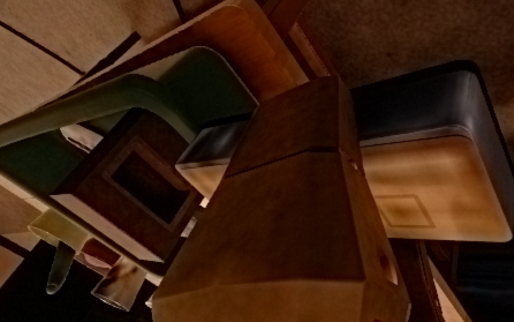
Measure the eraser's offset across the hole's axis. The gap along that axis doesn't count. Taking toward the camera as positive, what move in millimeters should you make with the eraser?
-25 mm
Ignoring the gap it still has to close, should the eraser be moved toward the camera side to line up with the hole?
No
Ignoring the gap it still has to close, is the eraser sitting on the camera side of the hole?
Yes
